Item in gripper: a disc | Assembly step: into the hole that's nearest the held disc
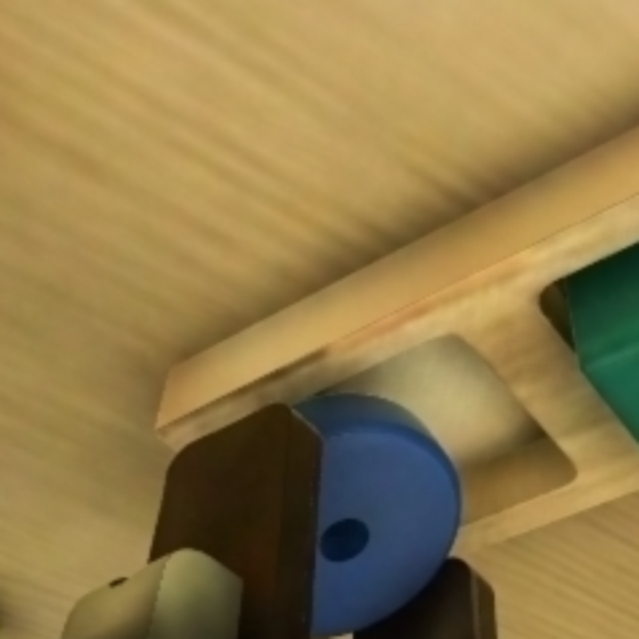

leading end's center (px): (322, 498)
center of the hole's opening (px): (415, 455)
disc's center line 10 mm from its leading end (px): (343, 539)
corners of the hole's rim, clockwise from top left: (237, 430), (454, 328), (586, 479), (383, 556)
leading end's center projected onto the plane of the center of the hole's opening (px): (325, 451)

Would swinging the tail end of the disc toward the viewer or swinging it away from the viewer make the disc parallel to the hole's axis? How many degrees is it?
away, 16°

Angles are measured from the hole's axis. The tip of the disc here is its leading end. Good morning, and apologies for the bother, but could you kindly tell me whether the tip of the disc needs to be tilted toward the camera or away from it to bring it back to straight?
Toward

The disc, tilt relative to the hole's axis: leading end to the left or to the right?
left

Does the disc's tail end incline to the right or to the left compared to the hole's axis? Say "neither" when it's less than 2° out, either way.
right

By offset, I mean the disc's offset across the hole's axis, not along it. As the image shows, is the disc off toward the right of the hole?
No
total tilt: 26°
